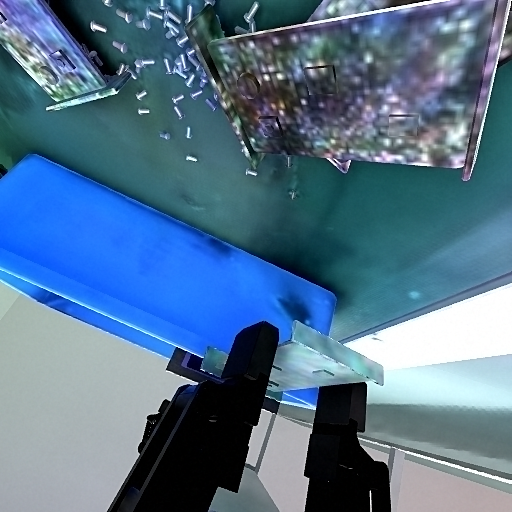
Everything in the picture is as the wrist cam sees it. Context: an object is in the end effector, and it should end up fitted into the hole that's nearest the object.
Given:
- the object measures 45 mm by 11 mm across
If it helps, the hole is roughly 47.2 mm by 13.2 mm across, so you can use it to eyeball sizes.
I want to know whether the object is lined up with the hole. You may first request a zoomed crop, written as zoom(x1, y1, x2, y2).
zoom(160, 240, 420, 500)
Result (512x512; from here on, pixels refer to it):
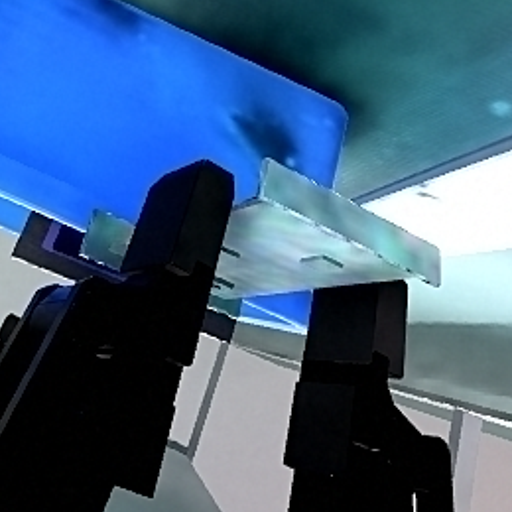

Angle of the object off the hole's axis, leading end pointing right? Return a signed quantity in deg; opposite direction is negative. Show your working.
Leading end at [166, 265]
50 mm back along its center line: [305, 236]
If it were straight, that would be at [227, 260]
The difference has a component of 84.7 px right
At about 5.39 px/mm, that's 84.7 / 5.39 = 15.7 mm
Its rear end leans asin(15.7 / 50) = 18° that way, so its leading end points left
So: -18

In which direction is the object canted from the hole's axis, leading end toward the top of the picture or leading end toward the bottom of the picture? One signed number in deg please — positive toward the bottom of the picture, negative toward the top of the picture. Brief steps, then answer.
Leading end at [166, 265]
50 mm back along its center line: [305, 236]
If it were straight, that would be at [227, 260]
The difference has a component of 26.4 px toward the top of the picture
At about 6.06 px/mm, that's 26.4 / 6.06 = 4.4 mm
Its rear end leans asin(4.4 / 50) = 5° that way, so its leading end points toward the bottom of the picture
So: 5

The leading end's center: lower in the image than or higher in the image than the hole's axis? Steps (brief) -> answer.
Leading end at [166, 265], hole at [131, 256]
Gap along the axis ≈ 46.6 mm
Pushed straight in, it lands at [135, 267]
Its miss has a component of 11.5 px toward the bottom of the picture
Scale that way ≈ 3.44 px/mm
Offset = 11.5 / 3.44 = 3.3 mm
So: lower

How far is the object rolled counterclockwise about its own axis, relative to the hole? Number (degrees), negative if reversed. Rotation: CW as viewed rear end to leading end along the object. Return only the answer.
2

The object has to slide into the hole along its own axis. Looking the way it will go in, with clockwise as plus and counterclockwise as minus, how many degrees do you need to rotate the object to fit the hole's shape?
+2°

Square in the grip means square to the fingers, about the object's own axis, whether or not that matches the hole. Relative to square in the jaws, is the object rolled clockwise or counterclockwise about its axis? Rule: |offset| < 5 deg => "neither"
neither
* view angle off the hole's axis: 9 deg
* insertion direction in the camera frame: [-0.24, 0.36, 0.90]
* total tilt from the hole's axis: 19 deg
